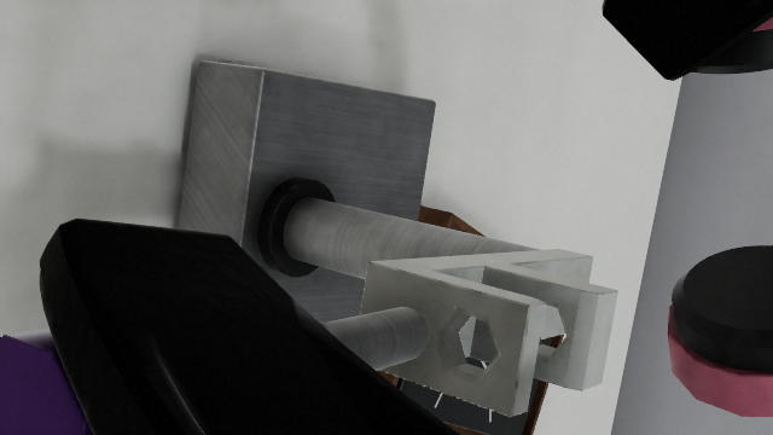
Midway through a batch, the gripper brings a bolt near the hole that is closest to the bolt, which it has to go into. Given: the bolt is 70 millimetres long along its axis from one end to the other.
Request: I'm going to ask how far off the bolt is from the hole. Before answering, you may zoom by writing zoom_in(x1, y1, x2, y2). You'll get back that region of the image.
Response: zoom_in(300, 135, 600, 435)
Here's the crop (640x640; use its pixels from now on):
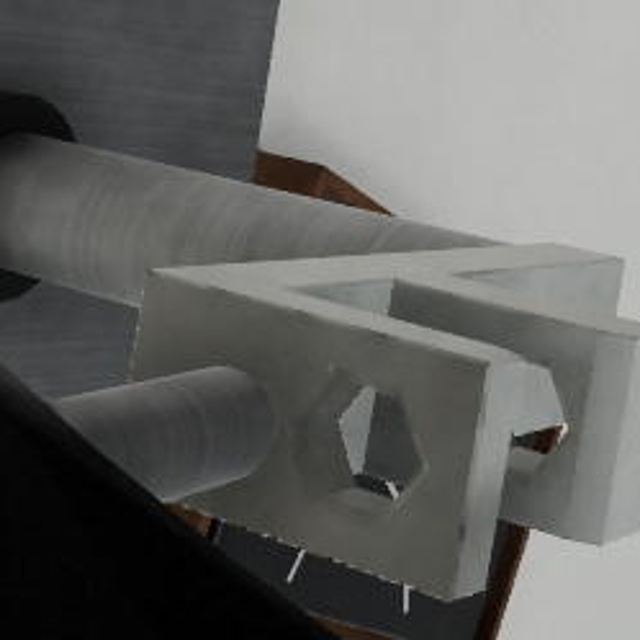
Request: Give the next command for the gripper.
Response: Tilt the bolt's rear end 2° up in the image and 5° farther from the camera, pivoting on its leading end. Move the bolt 3.6 mm down in the image and 2.0 mm closer to the camera. Then push it straight in.
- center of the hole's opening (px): (354, 447)
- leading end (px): (244, 418)
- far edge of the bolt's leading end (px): (204, 426)
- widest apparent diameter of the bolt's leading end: 96 px
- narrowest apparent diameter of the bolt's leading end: 81 px
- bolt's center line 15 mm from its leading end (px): (131, 447)
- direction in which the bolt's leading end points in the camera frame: [0.51, -0.02, 0.86]
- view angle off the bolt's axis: 30°
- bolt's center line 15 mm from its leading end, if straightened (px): (113, 441)
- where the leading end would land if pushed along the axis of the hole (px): (322, 404)
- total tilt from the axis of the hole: 5°
